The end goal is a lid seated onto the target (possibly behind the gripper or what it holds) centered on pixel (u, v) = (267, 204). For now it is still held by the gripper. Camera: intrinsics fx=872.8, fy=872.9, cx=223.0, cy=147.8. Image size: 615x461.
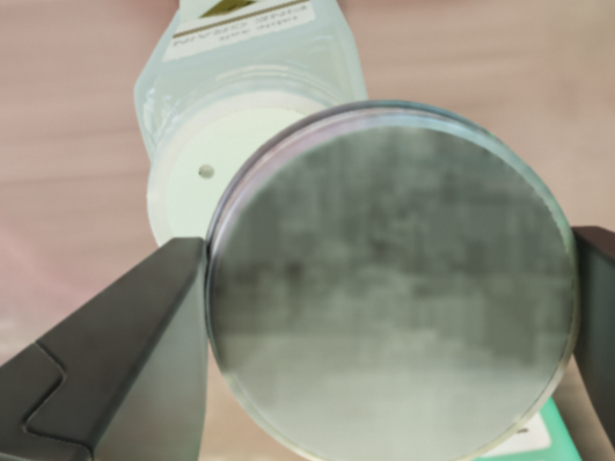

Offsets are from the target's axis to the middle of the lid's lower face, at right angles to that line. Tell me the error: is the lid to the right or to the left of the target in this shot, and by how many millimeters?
To the right, 14.4 millimeters

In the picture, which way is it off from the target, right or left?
right

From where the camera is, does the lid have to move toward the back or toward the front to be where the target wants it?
back

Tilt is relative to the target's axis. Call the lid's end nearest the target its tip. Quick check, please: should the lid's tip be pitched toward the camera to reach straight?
Yes

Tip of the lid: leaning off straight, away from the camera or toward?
Away
